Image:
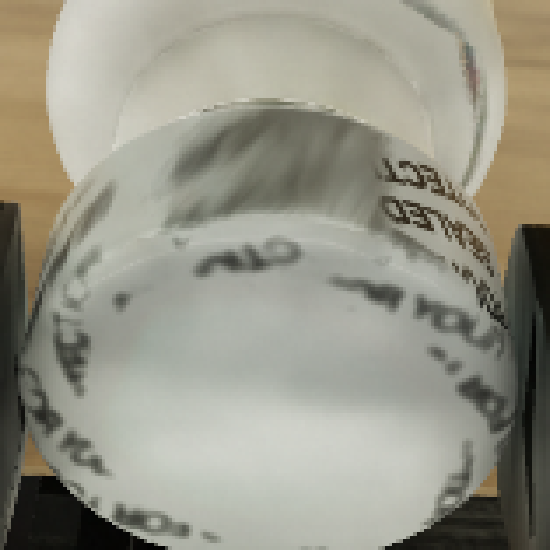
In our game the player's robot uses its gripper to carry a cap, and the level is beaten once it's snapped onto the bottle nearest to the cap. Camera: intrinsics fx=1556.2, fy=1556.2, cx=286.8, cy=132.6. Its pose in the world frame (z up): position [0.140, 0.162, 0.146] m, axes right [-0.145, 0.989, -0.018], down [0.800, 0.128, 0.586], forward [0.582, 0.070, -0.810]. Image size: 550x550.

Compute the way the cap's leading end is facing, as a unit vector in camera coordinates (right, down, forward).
[0.02, -0.59, 0.80]
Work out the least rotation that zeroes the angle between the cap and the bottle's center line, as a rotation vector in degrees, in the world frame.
[0, -1, 0]
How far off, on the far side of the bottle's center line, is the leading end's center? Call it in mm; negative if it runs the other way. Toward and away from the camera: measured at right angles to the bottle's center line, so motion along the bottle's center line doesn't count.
0.3
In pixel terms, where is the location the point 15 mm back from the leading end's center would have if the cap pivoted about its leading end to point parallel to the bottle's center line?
[265, 400]
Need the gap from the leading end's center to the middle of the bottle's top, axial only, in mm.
4.1 mm
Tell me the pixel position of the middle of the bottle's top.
[270, 242]
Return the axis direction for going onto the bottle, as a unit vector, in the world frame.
[0.00, 0.00, -1.00]
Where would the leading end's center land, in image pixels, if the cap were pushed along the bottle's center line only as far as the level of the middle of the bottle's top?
[272, 245]
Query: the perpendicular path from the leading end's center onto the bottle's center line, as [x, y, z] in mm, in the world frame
[-0.2, -0.2, 0.0]
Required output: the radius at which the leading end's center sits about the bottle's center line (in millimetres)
0.3 mm
